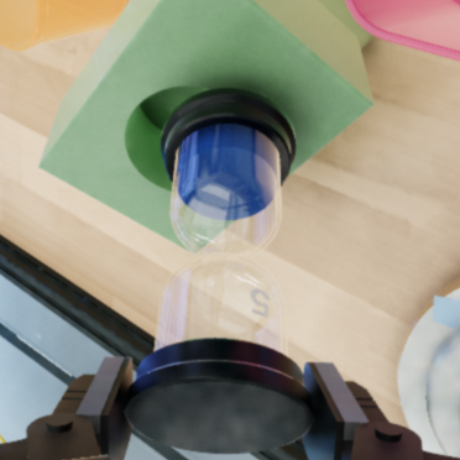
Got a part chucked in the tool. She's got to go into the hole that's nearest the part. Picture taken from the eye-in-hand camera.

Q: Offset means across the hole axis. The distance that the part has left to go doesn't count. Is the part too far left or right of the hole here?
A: right
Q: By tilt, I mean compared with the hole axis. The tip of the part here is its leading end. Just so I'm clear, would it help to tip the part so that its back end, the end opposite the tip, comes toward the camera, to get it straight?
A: Yes
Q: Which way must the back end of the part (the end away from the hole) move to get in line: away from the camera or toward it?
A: Toward it
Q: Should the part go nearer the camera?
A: No
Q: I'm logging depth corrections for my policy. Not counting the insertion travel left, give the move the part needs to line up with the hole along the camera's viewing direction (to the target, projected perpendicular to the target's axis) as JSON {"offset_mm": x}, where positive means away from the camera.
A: {"offset_mm": 8}
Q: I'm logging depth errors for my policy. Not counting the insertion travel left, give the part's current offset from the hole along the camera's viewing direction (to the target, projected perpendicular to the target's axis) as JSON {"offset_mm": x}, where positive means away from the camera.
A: {"offset_mm": -8}
